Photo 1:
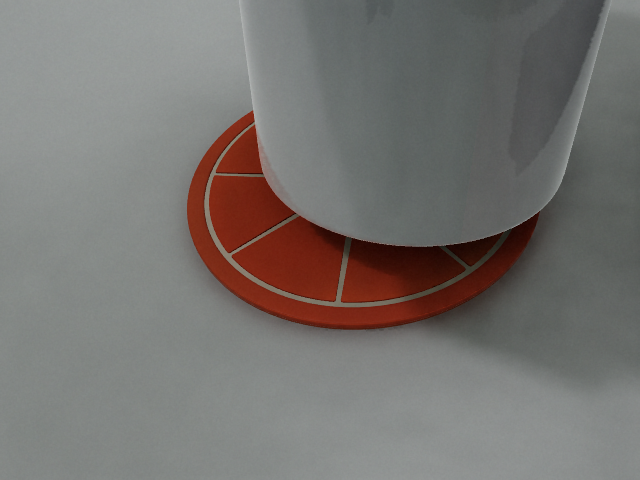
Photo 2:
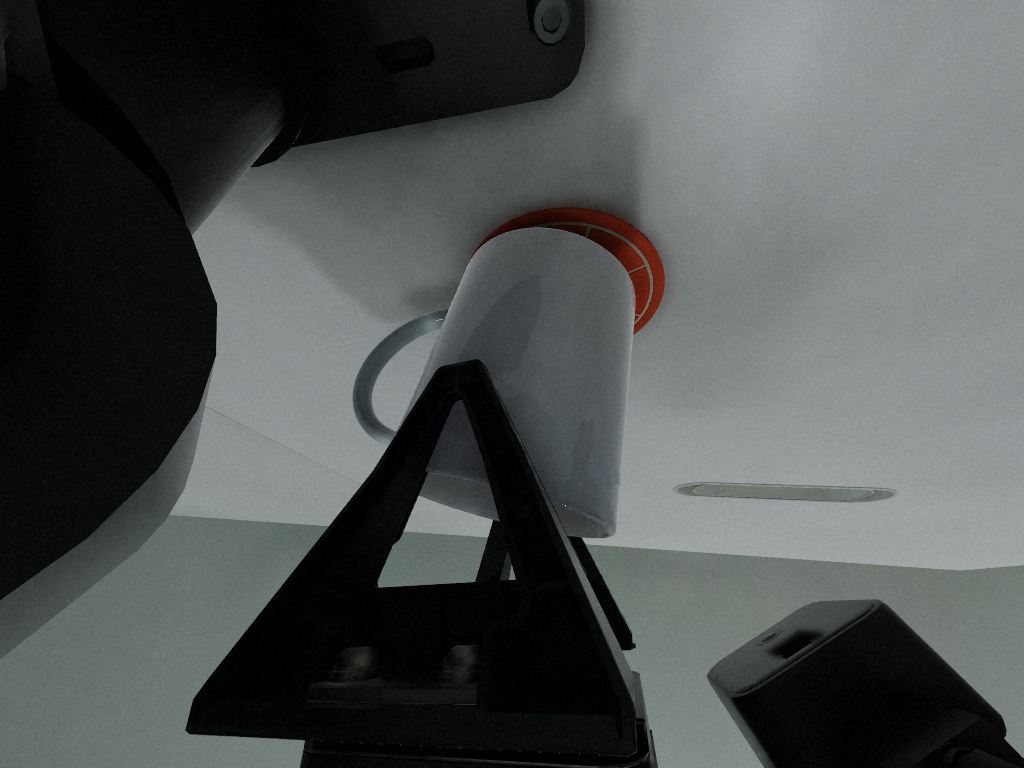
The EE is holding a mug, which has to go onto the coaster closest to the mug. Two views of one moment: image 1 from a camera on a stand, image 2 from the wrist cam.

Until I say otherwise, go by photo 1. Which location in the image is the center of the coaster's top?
(358, 177)
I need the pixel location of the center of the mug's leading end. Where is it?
(408, 155)
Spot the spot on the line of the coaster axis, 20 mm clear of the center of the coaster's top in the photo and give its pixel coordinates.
(354, 121)
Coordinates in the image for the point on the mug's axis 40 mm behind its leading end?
(417, 4)
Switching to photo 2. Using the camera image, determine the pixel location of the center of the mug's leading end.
(547, 297)
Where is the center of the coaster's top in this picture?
(560, 301)
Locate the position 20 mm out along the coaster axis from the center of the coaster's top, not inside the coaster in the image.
(559, 331)
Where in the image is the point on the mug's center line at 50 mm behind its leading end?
(524, 390)
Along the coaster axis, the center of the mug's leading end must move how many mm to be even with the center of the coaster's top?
10.0 mm
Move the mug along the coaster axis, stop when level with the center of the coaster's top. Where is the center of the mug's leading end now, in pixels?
(548, 282)
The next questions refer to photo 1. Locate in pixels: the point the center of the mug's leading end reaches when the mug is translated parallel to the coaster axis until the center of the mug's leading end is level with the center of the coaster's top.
(408, 182)
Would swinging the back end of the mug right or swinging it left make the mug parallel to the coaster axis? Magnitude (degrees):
left, 4°
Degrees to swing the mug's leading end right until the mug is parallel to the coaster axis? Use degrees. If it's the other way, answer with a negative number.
4
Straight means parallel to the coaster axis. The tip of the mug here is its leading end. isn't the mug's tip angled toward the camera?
yes
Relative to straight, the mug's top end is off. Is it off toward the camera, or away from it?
away
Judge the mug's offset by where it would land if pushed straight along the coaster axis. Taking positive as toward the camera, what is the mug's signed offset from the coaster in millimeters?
+3.0 mm
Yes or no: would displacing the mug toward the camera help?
No
